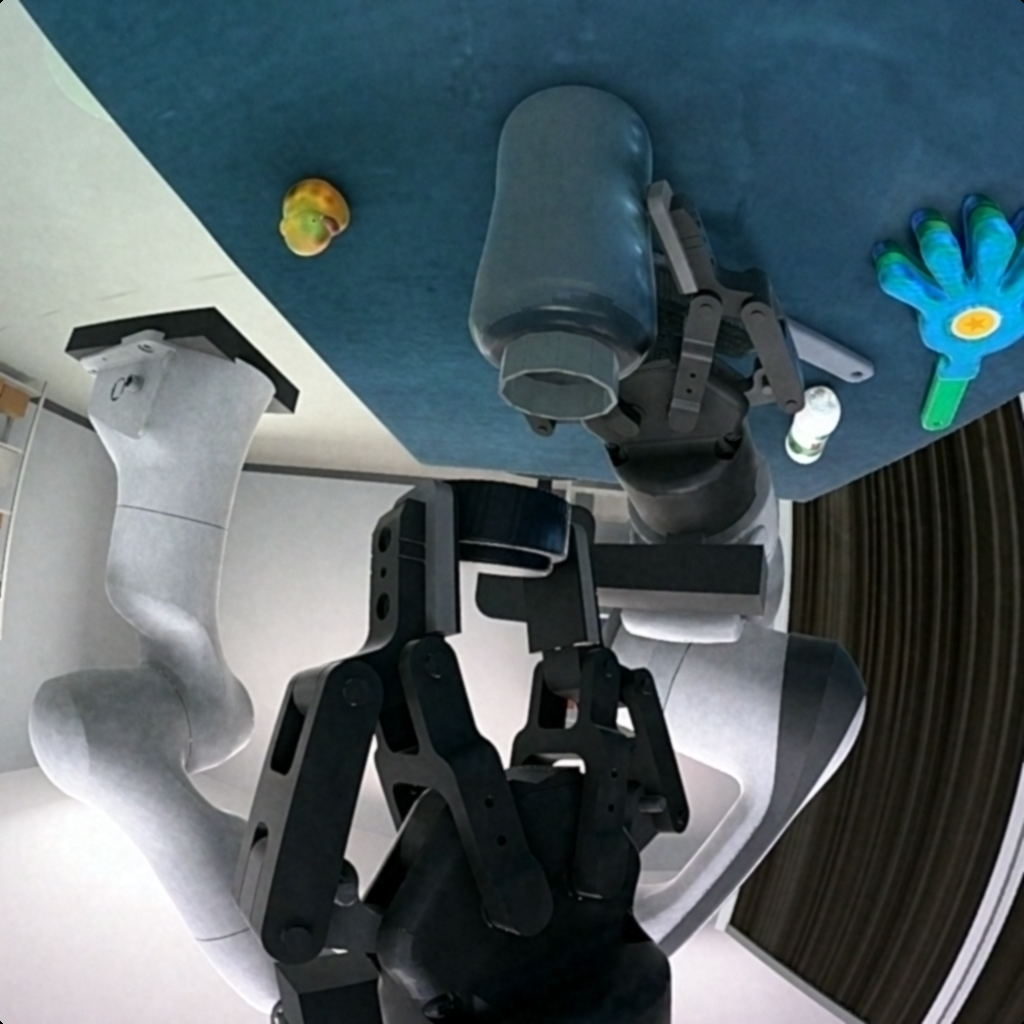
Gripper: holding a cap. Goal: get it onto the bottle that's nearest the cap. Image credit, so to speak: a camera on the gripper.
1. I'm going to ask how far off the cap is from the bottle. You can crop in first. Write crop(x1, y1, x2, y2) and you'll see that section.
crop(320, 280, 690, 650)
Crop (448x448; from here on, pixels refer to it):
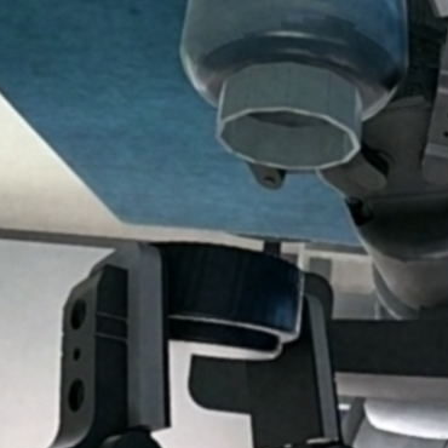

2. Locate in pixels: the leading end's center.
(215, 264)

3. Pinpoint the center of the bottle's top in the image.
(286, 141)

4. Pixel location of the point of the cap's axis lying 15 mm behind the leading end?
(206, 327)

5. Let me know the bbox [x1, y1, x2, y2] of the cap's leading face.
[126, 237, 304, 285]

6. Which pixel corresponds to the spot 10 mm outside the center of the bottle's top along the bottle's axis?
(282, 179)

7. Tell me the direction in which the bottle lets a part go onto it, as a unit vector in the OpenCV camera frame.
[0.12, -0.98, 0.18]

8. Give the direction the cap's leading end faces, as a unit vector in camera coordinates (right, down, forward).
[0.12, -0.97, 0.20]

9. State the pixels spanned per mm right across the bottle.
4.1

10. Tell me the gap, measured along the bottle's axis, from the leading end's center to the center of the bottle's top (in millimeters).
32.2

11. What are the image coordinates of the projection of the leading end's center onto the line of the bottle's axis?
(273, 269)

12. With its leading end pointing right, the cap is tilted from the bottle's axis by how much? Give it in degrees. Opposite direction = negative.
0

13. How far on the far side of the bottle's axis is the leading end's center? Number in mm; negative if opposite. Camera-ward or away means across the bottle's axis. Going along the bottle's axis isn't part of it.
1.8

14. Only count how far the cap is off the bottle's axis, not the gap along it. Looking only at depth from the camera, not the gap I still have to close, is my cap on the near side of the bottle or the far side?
It's on the far side.
